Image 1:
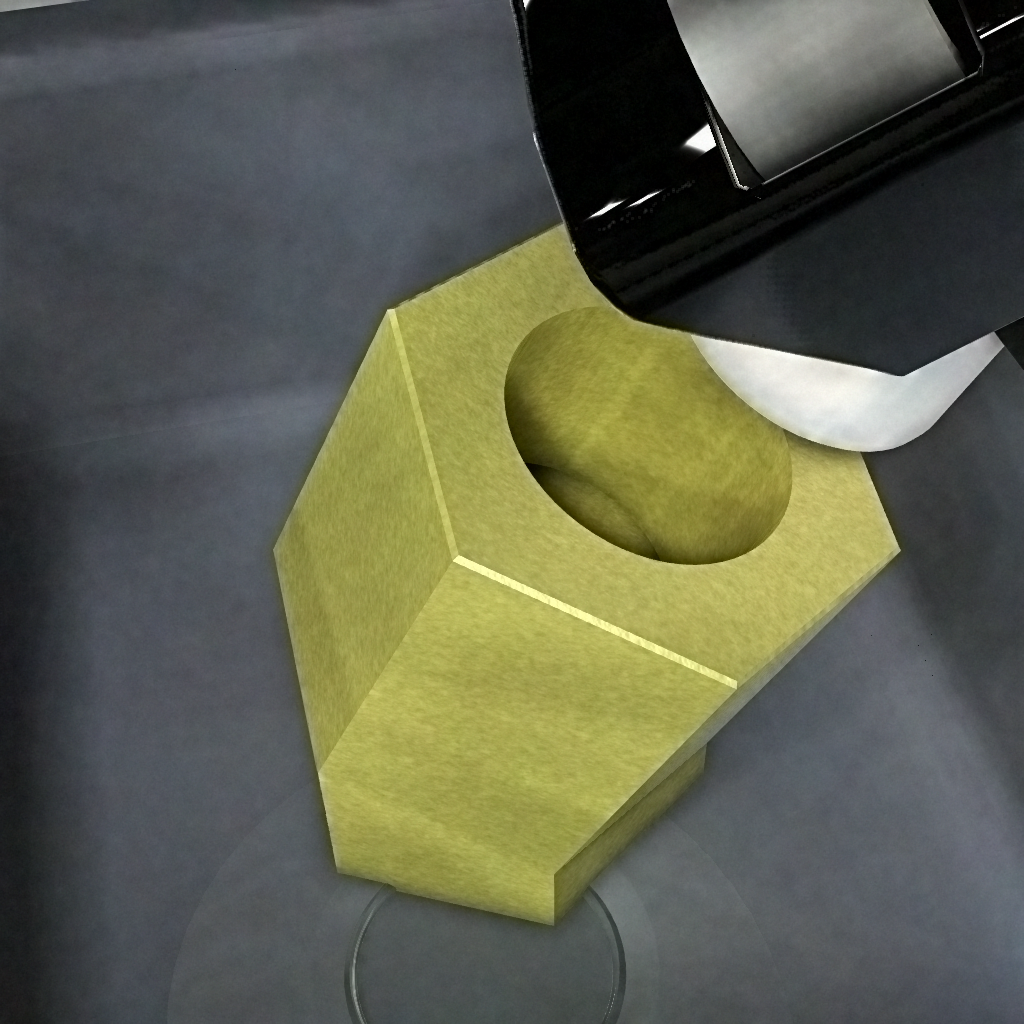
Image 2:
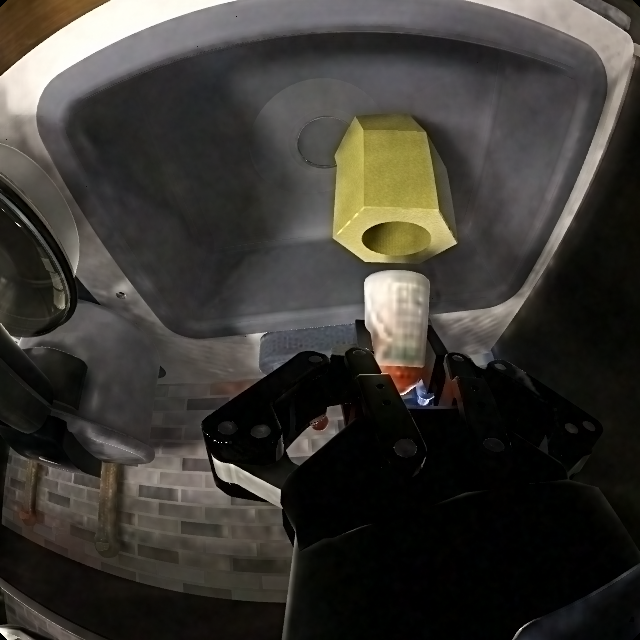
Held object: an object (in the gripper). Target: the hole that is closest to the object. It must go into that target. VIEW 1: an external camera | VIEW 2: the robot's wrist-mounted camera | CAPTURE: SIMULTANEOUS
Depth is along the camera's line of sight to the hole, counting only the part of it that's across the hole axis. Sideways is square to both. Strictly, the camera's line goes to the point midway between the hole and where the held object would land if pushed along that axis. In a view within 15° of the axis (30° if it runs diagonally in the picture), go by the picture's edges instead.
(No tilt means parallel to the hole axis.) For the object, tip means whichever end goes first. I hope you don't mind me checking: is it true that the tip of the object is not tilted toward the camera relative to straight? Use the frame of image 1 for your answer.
No

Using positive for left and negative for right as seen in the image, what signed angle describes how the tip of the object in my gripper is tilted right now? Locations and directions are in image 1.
3°

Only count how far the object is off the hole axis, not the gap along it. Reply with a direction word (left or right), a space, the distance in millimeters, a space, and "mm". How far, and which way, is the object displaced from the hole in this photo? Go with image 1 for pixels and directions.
right 7 mm

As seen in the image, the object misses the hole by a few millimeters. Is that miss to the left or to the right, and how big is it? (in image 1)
To the right, 7 mm

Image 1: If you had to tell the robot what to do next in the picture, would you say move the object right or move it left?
I'd say move it left.

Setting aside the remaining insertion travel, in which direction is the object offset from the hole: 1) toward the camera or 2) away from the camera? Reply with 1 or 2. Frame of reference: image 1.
2

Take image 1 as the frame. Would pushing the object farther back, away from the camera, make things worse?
Yes
